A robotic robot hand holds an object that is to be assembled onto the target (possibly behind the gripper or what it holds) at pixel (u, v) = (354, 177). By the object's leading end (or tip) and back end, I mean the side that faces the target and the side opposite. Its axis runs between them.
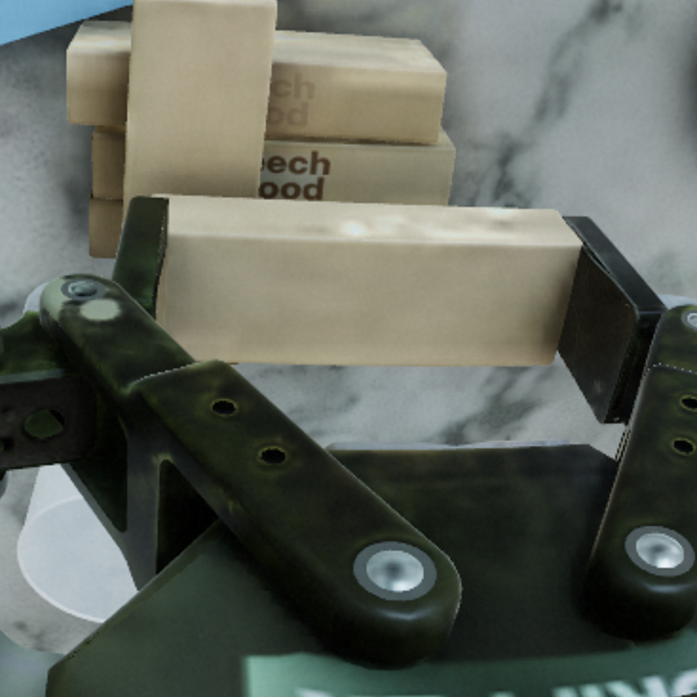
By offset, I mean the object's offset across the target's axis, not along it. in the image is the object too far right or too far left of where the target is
too far left

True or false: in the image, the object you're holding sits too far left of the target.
True

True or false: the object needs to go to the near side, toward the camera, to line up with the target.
True

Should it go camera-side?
Yes.

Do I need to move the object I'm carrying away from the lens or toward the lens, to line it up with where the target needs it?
I need to move it toward the lens.
